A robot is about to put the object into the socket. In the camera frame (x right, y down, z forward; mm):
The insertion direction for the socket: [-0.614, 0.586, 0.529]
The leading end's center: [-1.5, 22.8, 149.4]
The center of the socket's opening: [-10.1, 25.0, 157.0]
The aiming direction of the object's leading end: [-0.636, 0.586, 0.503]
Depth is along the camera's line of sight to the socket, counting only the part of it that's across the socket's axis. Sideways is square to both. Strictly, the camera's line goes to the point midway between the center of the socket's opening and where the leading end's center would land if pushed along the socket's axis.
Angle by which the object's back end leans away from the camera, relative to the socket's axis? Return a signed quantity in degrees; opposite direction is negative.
2

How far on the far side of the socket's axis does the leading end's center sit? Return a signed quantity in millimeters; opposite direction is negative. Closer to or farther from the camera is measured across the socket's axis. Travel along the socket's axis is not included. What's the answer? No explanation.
-1.9

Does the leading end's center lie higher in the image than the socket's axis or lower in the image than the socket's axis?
Lower
